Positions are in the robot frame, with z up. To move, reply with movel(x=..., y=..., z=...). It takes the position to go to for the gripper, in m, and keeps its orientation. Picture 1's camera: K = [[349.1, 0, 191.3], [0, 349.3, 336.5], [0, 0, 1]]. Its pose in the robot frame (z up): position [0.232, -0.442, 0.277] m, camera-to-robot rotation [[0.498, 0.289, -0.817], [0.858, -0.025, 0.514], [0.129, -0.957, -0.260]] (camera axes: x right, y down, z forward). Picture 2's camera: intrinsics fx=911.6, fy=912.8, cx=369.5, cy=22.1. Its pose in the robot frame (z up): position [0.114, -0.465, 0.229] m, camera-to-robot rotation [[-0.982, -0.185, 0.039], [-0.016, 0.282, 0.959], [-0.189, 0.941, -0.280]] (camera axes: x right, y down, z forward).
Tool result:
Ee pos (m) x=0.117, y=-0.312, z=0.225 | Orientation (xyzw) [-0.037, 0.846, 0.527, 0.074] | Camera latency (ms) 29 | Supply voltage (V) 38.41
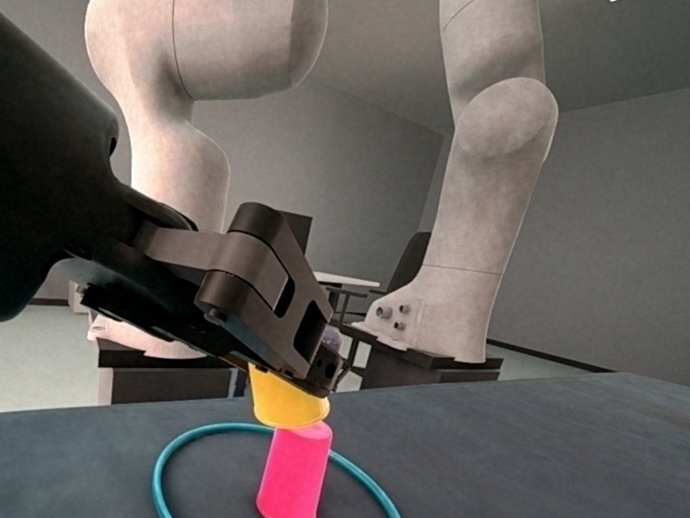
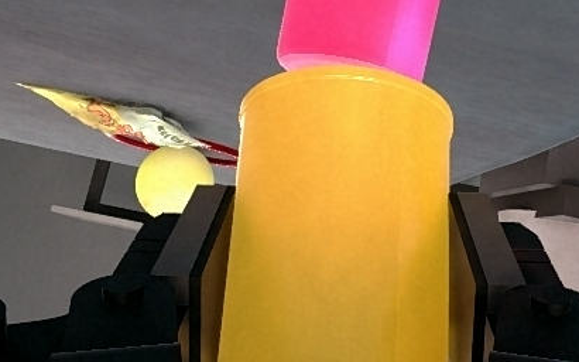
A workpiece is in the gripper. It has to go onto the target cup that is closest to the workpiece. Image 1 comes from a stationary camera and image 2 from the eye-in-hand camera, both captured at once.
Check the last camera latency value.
29 ms

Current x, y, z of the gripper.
x=0.117, y=-0.312, z=0.225

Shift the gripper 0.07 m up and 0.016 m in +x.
movel(x=0.133, y=-0.312, z=0.295)
